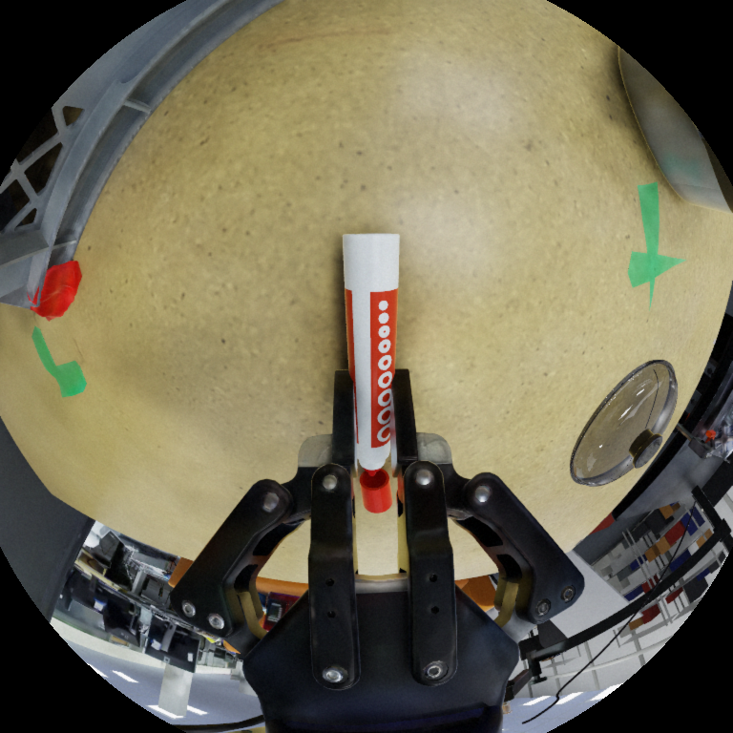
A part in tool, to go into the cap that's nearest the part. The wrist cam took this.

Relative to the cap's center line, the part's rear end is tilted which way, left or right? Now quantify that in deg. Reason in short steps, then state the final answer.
Leading end at (372, 473)
50 mm back along its center line: (371, 389)
If it were straight, that would be at (359, 391)
The difference has a component of 13.1 px right
At about 2.58 px/mm, that's 13.1 / 2.58 = 5.1 mm
Its rear end leans asin(5.1 / 50) = 6° that way, so its leading end points left
Final answer: 6° right

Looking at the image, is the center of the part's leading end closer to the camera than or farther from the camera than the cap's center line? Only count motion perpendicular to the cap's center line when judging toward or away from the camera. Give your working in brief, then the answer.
Leading end at (372, 473), cap at (374, 478)
Gap along the axis ≈ 12.8 mm
Pushed straight in, it lands at (374, 488)
Its miss has a component of 10.1 px closer to the camera
Scale that way ≈ 1.44 px/mm
Offset = 10.1 / 1.44 = 7.0 mm
Final answer: Closer
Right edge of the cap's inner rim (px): (386, 476)
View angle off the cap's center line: 38°
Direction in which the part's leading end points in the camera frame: [0.01, 0.89, 0.47]
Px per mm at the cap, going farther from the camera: 1.4
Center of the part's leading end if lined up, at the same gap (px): (371, 463)
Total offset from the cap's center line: 7.0 mm
